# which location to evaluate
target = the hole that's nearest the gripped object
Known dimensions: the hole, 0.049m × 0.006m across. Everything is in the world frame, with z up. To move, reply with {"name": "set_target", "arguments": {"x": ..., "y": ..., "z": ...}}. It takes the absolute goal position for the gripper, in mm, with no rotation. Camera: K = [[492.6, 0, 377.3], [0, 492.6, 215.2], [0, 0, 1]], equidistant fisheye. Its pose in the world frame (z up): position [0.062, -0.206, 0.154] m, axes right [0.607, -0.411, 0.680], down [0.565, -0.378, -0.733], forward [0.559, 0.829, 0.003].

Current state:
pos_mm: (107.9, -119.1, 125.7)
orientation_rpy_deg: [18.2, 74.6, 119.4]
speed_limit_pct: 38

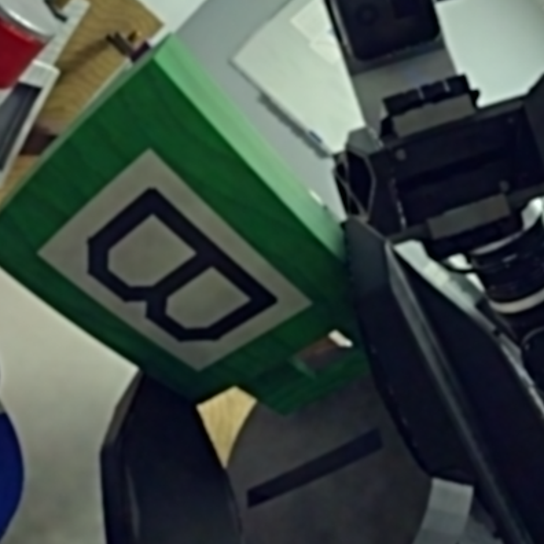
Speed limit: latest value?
38%

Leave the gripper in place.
{"name": "set_target", "arguments": {"x": 107.9, "y": -119.1, "z": 125.7}}

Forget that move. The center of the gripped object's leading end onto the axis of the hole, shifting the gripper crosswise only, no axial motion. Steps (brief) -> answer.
Now at (107.9, -119.1, 125.7)
Move by (0.0, -7.6, -28.1)
x: 107.9 + 0.0 = 107.9
y: -119.1 - 7.6 = -126.7
z: 125.7 - 28.1 = 97.6
Answer: {"name": "set_target", "arguments": {"x": 107.9, "y": -126.7, "z": 97.6}}
